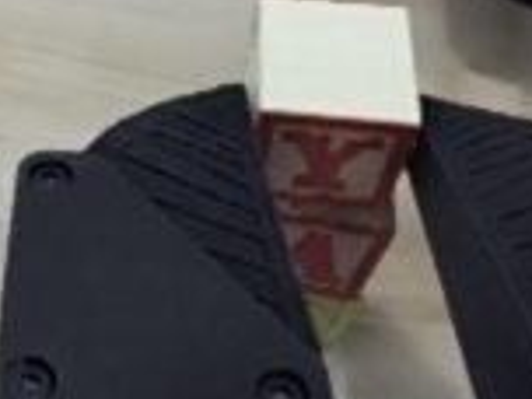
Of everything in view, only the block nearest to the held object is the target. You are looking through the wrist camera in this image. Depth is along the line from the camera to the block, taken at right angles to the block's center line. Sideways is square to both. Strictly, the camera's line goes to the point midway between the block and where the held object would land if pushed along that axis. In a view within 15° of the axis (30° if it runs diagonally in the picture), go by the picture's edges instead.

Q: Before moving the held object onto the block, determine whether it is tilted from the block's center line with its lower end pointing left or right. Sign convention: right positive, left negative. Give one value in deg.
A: 4.9
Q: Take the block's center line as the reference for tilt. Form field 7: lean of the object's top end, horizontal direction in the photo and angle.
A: Left, 4.9°
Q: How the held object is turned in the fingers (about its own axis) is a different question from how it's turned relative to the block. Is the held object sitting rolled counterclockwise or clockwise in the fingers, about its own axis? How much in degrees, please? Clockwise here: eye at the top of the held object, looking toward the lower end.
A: 4.4° clockwise
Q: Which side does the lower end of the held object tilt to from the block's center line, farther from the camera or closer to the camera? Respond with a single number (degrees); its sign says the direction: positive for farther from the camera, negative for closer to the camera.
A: 4.7
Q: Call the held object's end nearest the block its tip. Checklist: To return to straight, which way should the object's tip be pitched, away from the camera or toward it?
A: The tip should be pitched 4.7° toward the camera.
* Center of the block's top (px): (325, 161)
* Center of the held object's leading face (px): (310, 144)
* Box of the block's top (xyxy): [256, 95, 398, 233]
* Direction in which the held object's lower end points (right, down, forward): [-0.02, 0.66, 0.75]
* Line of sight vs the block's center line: 41.1°
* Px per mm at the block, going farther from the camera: 3.6
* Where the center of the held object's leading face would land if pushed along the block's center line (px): (306, 153)
